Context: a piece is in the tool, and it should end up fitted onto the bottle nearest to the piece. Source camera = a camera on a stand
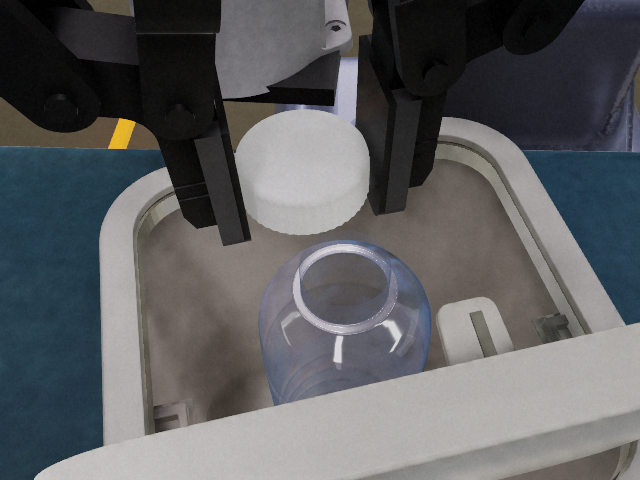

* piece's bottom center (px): [303, 184]
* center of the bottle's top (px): [344, 285]
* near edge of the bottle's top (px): [347, 333]
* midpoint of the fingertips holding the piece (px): [304, 182]
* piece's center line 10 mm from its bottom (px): [301, 155]
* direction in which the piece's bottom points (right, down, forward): [0.03, 0.61, 0.79]
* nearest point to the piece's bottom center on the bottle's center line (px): [344, 196]
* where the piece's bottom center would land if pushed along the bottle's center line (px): [310, 274]

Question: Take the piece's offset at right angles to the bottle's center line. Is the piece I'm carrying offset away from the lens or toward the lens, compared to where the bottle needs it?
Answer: It's offset away from the lens.

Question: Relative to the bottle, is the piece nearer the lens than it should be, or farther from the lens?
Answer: Farther

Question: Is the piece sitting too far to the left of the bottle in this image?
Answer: Yes

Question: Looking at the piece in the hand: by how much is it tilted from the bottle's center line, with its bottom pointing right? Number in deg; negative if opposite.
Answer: 0
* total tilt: 0°
